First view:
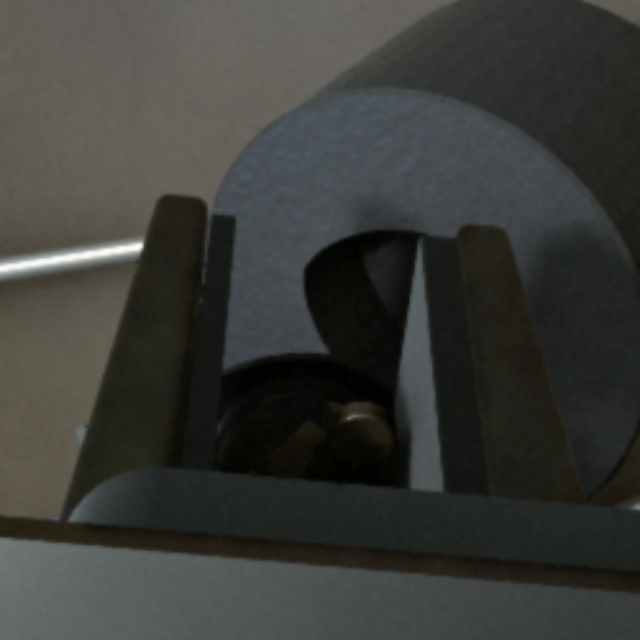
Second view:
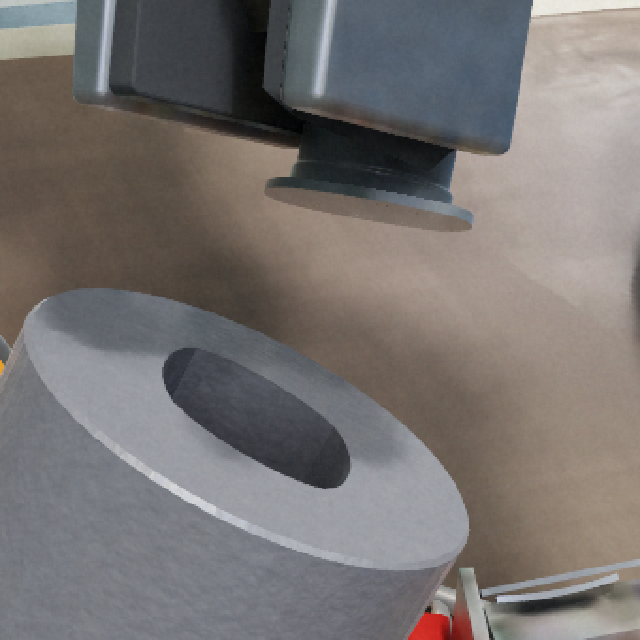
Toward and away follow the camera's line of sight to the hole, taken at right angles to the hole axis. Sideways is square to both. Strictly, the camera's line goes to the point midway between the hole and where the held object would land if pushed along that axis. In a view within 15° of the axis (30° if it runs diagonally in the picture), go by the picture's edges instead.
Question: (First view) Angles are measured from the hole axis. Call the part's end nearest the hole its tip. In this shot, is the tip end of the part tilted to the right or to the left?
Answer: It's tilted to the left.

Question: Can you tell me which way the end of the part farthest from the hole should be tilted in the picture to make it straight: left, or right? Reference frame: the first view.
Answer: Left
